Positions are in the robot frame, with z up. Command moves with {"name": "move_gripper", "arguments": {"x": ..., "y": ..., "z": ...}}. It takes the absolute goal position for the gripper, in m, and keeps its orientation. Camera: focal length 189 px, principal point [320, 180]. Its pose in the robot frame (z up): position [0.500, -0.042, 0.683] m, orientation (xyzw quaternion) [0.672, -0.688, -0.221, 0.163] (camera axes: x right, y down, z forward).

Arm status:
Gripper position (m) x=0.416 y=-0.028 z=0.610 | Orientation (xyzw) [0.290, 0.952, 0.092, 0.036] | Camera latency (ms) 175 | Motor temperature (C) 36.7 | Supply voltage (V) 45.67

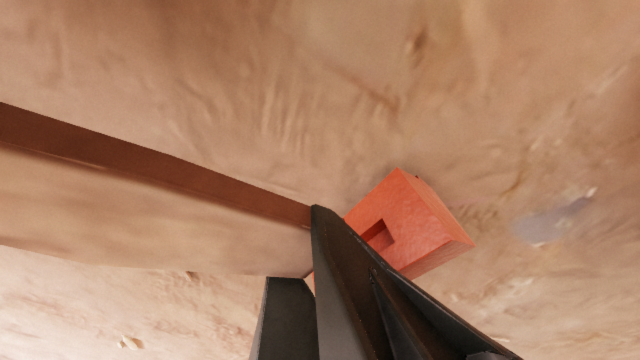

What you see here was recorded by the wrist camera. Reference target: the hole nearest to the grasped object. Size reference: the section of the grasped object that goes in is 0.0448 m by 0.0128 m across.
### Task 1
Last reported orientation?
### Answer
[0.290, 0.952, 0.092, 0.036]
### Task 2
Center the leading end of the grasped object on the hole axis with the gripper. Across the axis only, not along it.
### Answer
{"name": "move_gripper", "arguments": {"x": 0.416, "y": -0.026, "z": 0.605}}
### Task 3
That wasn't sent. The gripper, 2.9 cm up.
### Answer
{"name": "move_gripper", "arguments": {"x": 0.416, "y": -0.028, "z": 0.639}}
